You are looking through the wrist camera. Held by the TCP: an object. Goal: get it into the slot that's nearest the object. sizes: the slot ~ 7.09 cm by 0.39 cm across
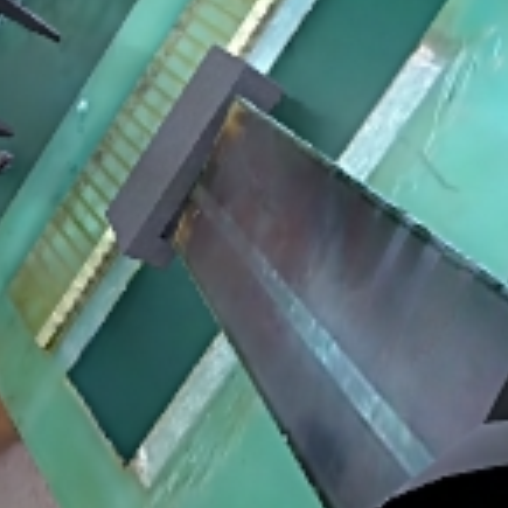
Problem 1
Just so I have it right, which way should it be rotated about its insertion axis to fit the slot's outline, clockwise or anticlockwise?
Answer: Clockwise
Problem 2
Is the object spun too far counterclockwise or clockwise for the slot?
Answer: Counterclockwise
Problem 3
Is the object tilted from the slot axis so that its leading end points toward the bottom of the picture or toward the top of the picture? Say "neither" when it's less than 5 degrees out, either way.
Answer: neither
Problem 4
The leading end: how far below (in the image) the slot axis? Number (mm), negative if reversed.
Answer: -2
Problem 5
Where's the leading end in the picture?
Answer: (205, 171)
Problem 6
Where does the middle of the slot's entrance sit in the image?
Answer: (205, 172)
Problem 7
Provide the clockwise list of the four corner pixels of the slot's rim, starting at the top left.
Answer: (246, 101), (253, 106), (165, 241), (157, 238)
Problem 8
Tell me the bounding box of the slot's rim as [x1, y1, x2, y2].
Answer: [157, 101, 253, 241]
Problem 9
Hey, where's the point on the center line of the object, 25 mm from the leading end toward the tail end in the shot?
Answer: (223, 192)
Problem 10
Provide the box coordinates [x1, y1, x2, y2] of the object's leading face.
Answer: [171, 95, 241, 244]
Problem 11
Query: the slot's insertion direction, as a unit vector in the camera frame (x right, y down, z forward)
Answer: [-0.42, -0.37, 0.83]
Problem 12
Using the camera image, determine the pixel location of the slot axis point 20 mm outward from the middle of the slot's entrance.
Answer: (220, 189)
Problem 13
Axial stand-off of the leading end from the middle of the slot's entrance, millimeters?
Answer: Unclear from this far: about 0 to 15 mm. A closer look would help.
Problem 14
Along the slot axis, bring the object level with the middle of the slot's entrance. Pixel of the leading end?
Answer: (204, 169)
